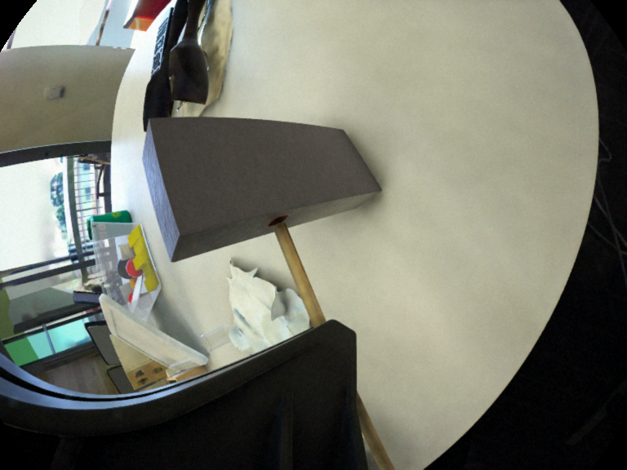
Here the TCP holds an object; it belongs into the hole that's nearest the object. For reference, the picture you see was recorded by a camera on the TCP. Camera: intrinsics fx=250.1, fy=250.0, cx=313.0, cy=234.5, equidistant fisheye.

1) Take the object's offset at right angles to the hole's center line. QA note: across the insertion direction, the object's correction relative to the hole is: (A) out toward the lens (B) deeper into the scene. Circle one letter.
A
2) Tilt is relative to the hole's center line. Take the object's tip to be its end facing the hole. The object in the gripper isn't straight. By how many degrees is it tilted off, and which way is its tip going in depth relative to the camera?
9°, tip away from the camera
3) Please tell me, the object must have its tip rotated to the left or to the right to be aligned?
To the left.
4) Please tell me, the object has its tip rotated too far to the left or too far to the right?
Too far to the right.
